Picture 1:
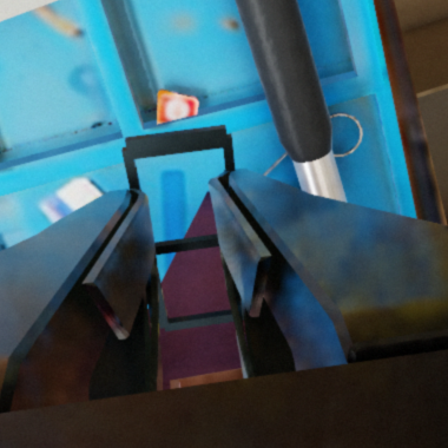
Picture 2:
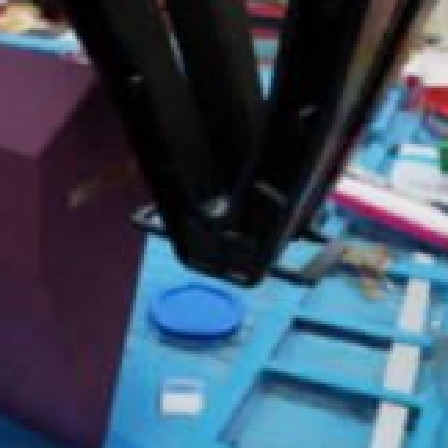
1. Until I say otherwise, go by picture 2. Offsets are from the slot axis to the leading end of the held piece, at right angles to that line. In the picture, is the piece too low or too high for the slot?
It's too low in the picture.

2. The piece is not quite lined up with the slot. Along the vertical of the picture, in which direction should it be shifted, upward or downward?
Upward

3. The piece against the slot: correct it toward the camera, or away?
toward the camera

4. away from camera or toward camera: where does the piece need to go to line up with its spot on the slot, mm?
toward camera, 4.1 mm

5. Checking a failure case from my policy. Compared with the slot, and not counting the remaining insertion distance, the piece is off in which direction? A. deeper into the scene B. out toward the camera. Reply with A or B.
A
